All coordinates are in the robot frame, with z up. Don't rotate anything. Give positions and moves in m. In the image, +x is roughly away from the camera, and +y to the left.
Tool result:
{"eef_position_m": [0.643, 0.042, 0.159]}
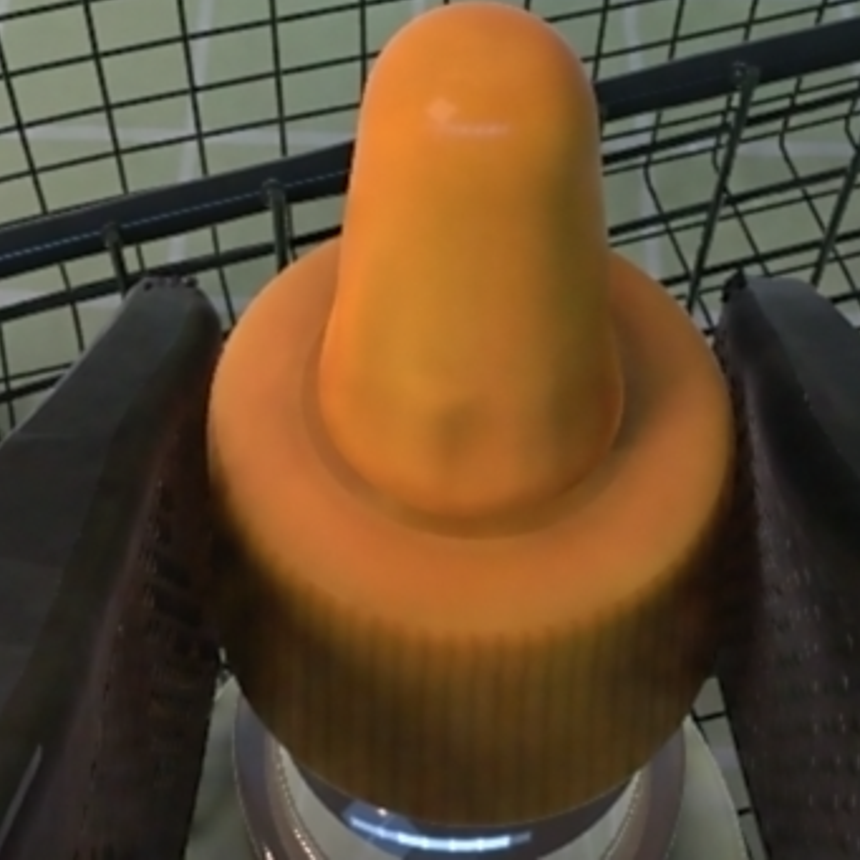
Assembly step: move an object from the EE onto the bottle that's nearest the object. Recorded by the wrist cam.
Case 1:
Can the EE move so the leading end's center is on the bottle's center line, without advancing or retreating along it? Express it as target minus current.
[-0.003, 0.000, 0.000]
